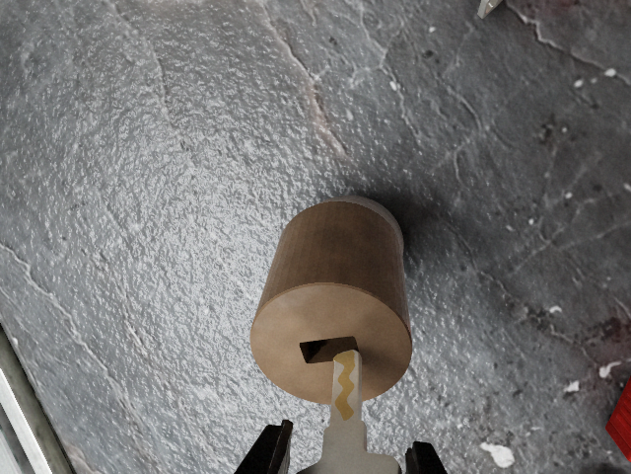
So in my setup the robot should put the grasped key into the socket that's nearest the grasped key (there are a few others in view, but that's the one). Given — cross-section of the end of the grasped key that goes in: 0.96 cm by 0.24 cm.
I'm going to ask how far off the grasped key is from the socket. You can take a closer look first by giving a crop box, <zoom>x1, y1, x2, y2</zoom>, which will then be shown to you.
<zoom>270, 300, 440, 470</zoom>
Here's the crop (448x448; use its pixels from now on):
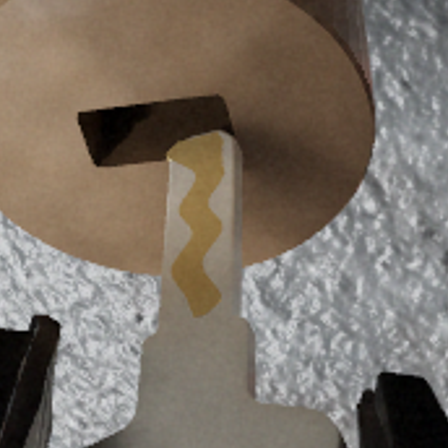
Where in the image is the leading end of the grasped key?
(204, 140)
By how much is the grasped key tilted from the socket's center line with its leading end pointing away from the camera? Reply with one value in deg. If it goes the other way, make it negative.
+0.1
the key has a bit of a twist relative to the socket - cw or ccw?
ccw
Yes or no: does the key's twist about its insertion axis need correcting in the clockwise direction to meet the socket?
Yes
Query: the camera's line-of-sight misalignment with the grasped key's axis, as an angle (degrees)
44.4 degrees
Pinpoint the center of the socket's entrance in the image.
(157, 132)
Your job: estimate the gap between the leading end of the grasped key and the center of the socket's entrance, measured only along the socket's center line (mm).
0.9 mm
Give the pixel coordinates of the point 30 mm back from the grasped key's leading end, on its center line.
(192, 414)
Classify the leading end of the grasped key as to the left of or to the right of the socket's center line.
Right
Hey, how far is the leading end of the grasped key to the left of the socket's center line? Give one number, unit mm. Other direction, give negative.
-4.8
